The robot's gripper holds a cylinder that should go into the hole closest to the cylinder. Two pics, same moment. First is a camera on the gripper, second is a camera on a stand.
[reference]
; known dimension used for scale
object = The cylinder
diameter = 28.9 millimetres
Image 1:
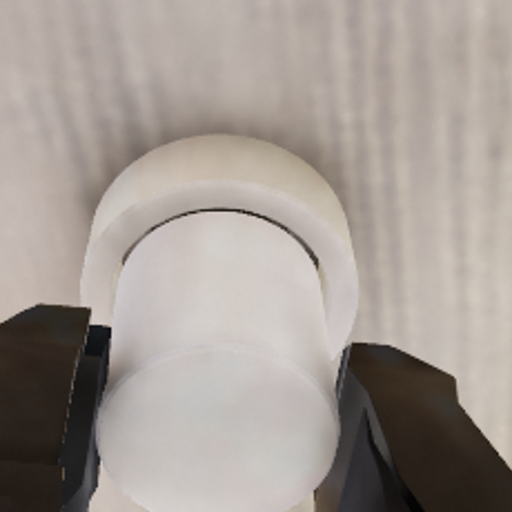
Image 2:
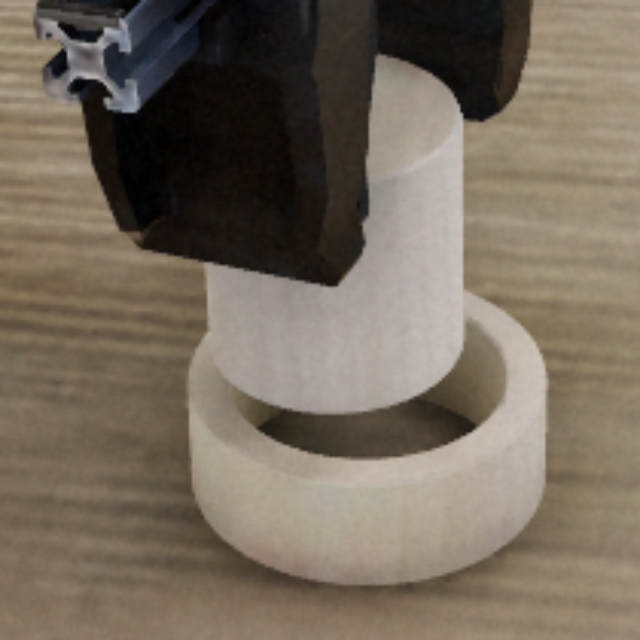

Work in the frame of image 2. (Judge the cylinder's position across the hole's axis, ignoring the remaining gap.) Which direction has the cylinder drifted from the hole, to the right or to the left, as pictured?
It has drifted to the left.
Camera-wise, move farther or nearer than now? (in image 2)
Nearer
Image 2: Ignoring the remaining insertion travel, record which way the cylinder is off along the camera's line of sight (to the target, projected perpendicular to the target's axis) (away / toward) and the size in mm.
Away, 1 mm
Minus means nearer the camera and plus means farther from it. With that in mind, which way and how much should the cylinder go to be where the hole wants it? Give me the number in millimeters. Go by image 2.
-1 mm
